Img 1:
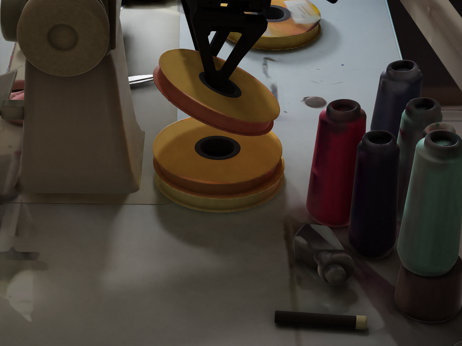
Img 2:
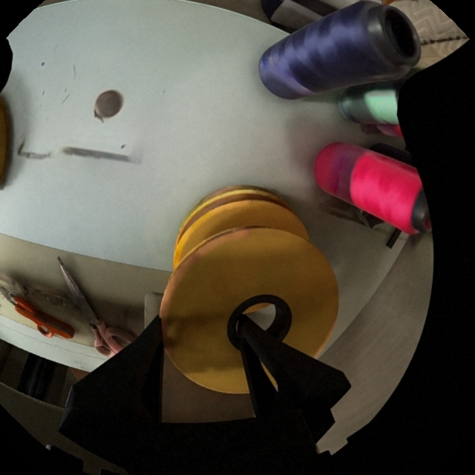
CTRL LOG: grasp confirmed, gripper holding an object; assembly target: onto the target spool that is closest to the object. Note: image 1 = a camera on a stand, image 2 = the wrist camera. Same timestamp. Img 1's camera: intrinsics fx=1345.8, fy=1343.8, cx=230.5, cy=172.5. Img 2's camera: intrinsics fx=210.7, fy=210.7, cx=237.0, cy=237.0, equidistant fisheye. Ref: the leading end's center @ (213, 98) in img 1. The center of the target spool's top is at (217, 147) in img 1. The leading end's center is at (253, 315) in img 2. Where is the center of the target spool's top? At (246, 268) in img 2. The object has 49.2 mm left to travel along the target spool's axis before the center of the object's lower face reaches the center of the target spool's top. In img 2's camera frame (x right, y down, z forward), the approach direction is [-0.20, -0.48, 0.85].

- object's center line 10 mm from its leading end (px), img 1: (218, 89)
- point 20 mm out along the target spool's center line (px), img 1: (217, 128)
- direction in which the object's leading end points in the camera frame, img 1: [-0.42, 0.80, 0.42]
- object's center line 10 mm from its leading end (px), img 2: (258, 322)
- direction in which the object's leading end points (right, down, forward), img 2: [-0.23, -0.09, 0.97]
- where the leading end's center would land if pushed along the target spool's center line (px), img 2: (239, 271)
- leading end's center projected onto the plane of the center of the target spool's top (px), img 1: (212, 144)

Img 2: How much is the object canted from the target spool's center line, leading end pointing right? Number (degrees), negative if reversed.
-9

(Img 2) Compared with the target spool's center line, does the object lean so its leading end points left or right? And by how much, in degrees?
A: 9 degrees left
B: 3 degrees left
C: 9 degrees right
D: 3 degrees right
A

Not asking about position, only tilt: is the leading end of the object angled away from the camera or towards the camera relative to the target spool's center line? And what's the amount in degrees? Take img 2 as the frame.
22 degrees away
